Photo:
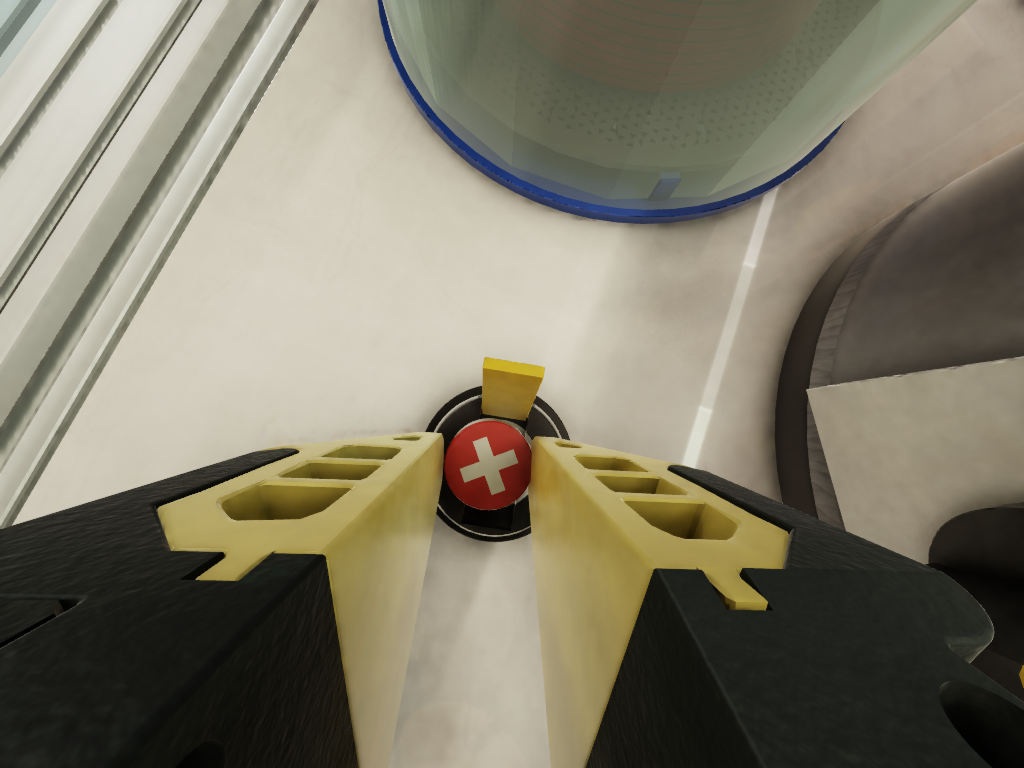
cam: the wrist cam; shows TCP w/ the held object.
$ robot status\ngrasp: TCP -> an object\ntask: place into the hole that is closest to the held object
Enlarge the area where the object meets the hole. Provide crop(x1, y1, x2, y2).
crop(360, 350, 610, 600)
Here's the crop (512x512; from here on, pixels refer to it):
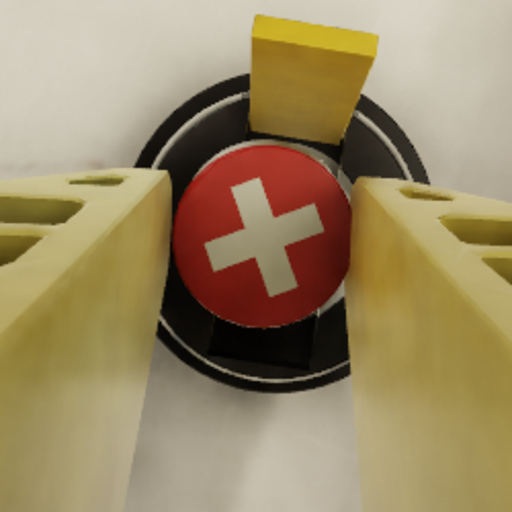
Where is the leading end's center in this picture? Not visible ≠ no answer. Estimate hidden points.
[264, 223]
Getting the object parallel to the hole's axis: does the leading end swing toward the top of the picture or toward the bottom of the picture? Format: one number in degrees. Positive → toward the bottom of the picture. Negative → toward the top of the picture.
+8
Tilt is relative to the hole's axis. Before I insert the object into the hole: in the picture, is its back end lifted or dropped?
Dropped
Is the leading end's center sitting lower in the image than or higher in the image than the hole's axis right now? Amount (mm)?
higher, 4 mm
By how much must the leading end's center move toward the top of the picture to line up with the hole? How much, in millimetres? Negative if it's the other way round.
-4
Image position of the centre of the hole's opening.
[278, 246]
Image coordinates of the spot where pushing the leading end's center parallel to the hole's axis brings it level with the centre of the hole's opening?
[266, 217]
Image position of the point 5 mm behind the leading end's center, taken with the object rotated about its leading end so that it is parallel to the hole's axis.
[263, 226]
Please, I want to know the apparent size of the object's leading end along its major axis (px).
169 px
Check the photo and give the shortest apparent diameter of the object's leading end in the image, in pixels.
166 px
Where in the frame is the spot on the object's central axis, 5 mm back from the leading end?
[264, 231]
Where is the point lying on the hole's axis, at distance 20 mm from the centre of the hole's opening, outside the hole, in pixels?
[277, 262]
